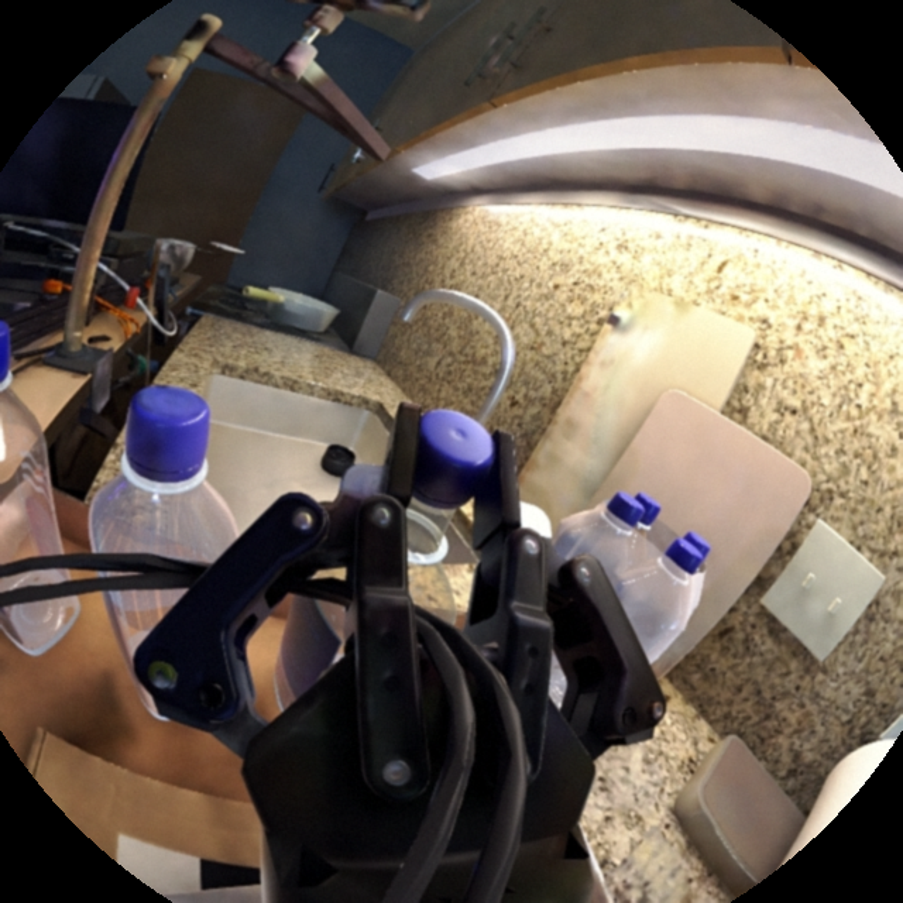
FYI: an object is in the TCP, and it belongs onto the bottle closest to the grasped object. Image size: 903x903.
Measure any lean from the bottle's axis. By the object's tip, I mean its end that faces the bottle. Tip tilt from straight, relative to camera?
19° away from the camera.
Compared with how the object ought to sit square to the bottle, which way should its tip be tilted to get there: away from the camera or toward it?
Toward it
